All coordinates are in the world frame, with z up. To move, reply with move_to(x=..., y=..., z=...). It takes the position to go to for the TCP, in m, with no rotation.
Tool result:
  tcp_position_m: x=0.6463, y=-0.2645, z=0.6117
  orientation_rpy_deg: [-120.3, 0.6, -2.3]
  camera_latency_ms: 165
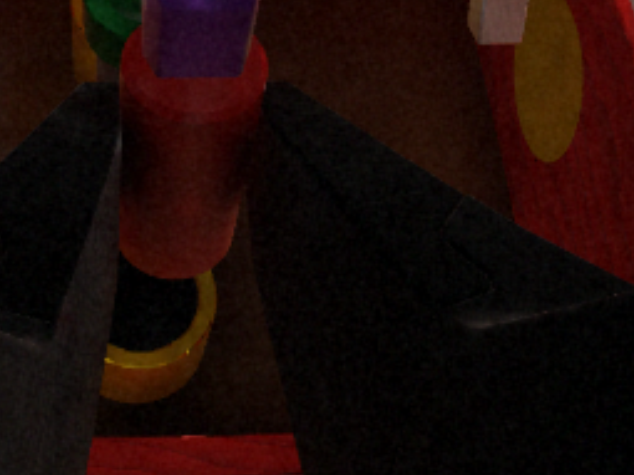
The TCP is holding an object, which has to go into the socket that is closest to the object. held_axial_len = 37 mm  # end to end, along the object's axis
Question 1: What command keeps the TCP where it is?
move_to(x=0.6463, y=-0.2645, z=0.6117)
